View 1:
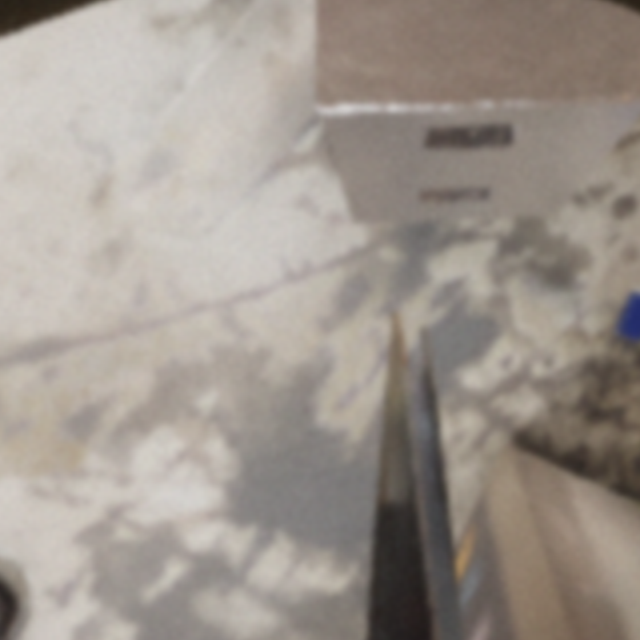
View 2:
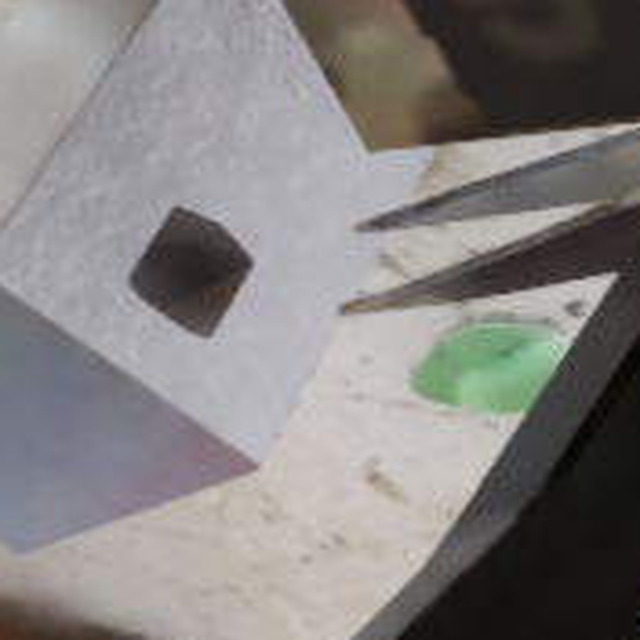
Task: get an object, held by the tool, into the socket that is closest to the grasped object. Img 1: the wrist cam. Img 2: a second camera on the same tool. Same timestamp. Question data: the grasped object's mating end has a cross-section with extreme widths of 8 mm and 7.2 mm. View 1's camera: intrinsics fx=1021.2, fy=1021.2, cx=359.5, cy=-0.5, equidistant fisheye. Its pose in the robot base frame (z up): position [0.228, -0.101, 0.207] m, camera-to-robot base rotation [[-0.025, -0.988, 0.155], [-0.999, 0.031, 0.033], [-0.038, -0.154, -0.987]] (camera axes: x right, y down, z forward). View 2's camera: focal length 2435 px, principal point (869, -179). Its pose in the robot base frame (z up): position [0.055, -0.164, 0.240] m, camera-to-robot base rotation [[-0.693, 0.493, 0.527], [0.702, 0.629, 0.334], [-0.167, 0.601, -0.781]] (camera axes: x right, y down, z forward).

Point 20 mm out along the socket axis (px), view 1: (480, 338)
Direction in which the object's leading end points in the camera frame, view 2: [-0.59, 0.25, 0.77]
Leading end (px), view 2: (348, 269)
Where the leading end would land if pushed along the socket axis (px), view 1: (405, 139)
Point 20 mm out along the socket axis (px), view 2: (301, 216)
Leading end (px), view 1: (410, 318)
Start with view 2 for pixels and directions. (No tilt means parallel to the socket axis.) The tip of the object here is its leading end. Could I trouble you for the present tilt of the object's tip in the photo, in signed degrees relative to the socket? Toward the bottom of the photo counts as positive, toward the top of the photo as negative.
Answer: -4°
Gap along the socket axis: 17.8 mm
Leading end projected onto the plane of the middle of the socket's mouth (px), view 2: (251, 313)
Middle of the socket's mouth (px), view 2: (193, 269)
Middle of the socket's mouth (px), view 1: (471, 138)
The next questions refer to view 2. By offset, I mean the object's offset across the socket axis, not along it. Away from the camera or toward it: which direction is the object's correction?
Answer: Toward the camera.
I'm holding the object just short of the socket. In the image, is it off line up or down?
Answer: down
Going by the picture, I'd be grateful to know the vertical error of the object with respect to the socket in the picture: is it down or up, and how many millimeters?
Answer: Down, 5.8 mm
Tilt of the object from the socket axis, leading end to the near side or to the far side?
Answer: Far side
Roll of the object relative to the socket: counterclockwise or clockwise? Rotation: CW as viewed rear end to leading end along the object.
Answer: Counterclockwise
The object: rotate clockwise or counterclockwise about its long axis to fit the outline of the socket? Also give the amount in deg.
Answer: 22° clockwise
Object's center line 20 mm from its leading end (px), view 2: (457, 243)
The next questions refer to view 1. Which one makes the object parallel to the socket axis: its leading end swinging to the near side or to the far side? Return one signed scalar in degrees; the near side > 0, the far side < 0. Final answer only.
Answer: 8
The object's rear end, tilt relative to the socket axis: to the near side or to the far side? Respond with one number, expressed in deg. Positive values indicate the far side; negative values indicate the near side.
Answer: -8
